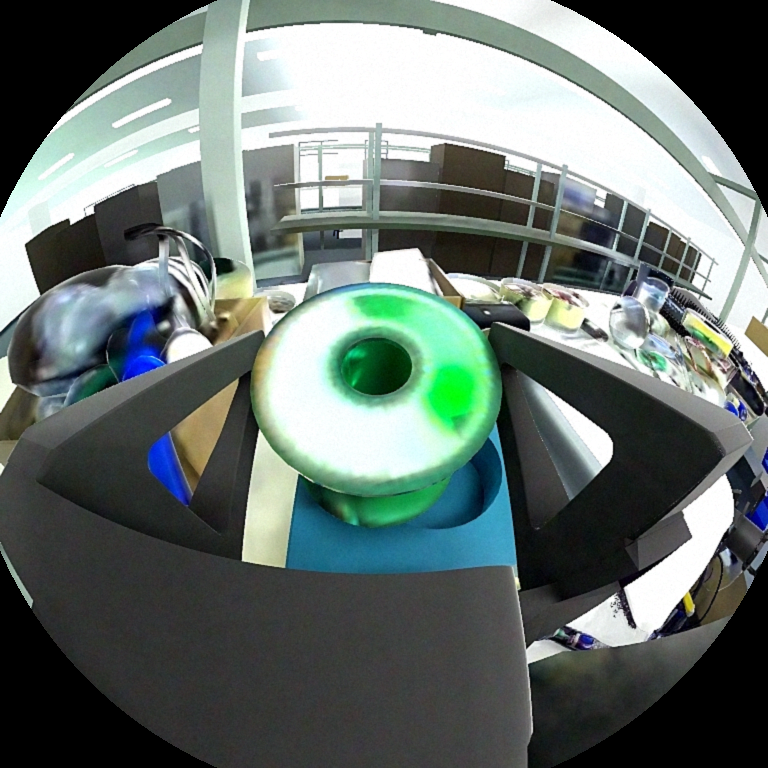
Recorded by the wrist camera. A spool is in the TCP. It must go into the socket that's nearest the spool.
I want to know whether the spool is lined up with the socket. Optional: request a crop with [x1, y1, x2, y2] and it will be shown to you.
[160, 150, 610, 600]
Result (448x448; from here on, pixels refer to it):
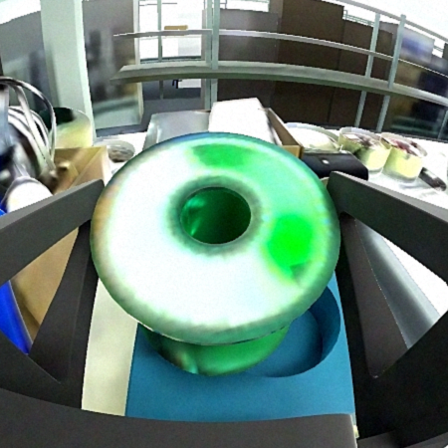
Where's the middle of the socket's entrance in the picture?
[271, 309]
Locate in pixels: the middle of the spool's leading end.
[214, 297]
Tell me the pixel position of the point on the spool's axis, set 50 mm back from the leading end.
[215, 249]
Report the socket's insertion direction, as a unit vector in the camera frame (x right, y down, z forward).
[-0.04, 0.75, 0.66]
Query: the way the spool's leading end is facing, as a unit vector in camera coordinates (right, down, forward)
[-0.03, 0.54, 0.84]
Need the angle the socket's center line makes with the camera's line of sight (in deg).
35.3 deg
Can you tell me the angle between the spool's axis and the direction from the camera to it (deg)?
19.7 deg
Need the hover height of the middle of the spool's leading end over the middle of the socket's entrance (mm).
13.0 mm
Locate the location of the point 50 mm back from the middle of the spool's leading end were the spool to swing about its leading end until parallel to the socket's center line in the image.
[216, 219]
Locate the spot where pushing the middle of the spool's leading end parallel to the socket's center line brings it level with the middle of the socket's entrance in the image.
[214, 311]
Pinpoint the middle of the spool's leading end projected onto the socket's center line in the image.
[275, 295]
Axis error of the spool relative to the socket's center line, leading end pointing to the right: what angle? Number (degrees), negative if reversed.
-2.5
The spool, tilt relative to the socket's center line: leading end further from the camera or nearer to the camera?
further
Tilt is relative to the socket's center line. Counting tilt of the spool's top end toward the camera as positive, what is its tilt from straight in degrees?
16.1°
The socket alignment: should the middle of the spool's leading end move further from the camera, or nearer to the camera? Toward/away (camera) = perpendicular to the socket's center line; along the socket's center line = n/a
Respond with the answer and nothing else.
further
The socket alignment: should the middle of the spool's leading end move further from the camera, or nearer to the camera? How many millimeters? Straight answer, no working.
further, 7.2 mm
